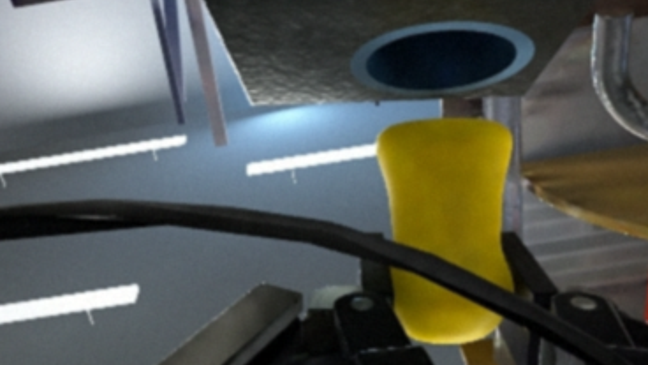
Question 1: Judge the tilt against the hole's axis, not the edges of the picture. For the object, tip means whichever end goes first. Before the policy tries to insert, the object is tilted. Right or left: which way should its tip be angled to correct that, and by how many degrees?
Left, 2 degrees
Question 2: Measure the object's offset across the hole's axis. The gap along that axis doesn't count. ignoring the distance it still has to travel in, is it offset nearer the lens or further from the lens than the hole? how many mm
further from the lens, 16 mm
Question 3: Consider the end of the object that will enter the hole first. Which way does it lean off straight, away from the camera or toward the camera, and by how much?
Toward the camera, 5°
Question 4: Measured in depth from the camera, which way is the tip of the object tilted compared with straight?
Toward the camera
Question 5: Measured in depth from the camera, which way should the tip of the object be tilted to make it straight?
Away from the camera
